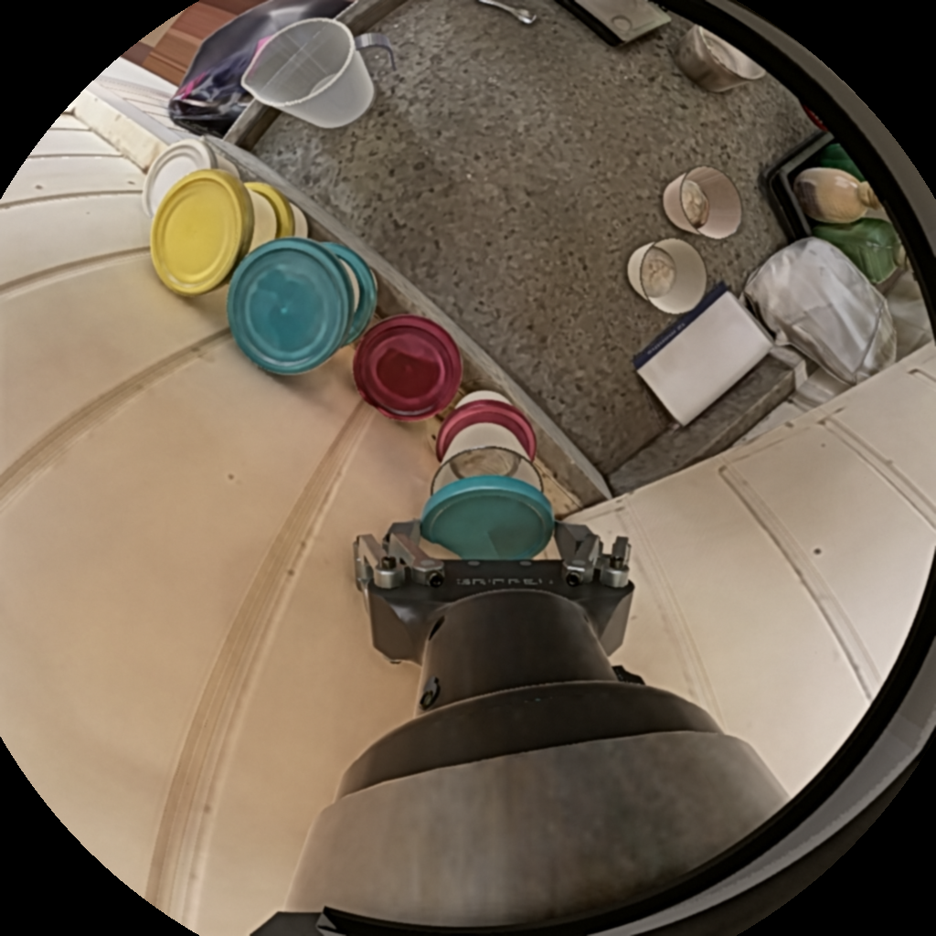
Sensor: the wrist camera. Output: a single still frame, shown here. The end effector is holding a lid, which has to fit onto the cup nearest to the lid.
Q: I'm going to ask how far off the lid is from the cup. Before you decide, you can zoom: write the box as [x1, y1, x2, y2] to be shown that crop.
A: [390, 390, 600, 600]
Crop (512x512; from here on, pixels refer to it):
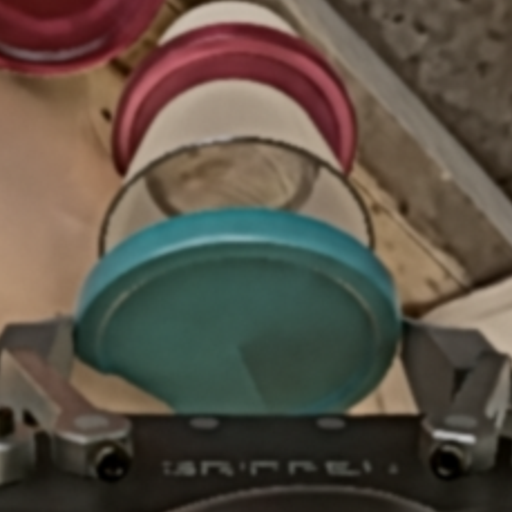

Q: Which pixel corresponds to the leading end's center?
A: [236, 327]

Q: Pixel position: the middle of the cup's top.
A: [237, 259]

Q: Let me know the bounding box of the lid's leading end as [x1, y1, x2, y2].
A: [73, 208, 399, 417]

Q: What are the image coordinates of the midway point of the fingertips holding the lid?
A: [234, 322]

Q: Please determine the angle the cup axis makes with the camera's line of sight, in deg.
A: 37.4

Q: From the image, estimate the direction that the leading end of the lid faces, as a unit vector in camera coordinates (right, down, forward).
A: [0.00, -0.67, 0.75]

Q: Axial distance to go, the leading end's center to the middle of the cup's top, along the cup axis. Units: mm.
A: 28.8 mm

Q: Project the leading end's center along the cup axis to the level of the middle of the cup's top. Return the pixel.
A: [233, 257]

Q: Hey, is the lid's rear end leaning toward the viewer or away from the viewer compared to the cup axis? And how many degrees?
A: 8.8° away
